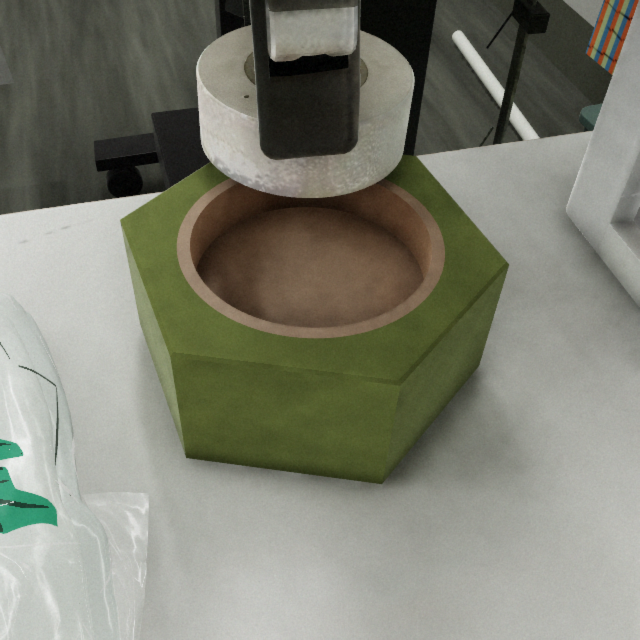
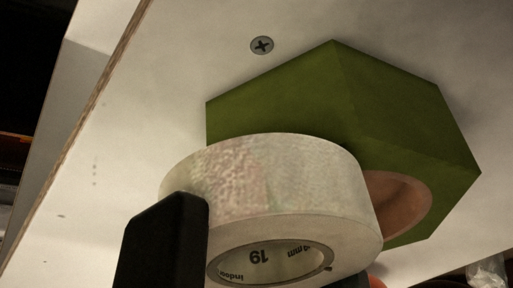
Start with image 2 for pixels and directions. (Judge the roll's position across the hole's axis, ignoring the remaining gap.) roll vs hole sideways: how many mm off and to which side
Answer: 20 mm, left
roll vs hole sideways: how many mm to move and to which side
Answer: 20 mm, right
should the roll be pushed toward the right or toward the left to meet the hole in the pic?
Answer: toward the right
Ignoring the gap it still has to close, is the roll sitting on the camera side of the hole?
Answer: Yes
